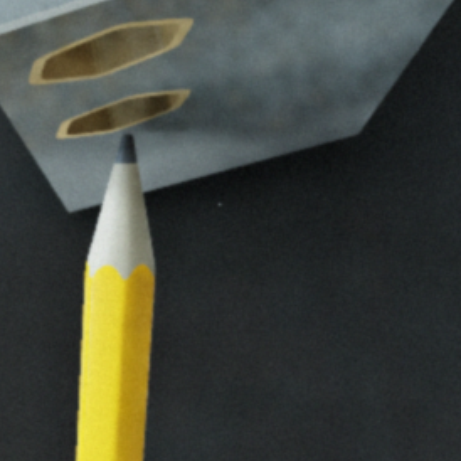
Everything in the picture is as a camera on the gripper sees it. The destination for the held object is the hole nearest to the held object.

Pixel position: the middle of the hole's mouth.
(121, 114)
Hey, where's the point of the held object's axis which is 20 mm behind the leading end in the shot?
(117, 320)
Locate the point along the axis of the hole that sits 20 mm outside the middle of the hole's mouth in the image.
(160, 298)
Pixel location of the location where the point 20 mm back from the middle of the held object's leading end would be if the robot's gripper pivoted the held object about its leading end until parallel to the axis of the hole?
(166, 317)
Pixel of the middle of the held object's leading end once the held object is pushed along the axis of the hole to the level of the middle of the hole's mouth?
(123, 114)
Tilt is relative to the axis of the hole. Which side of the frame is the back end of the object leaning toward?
Left
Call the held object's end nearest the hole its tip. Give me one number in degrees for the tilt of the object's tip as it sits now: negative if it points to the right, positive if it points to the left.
-15°
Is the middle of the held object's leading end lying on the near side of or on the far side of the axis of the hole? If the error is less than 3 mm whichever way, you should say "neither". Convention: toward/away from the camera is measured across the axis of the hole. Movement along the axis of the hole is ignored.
neither
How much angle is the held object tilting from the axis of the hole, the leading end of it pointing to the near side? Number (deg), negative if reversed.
13
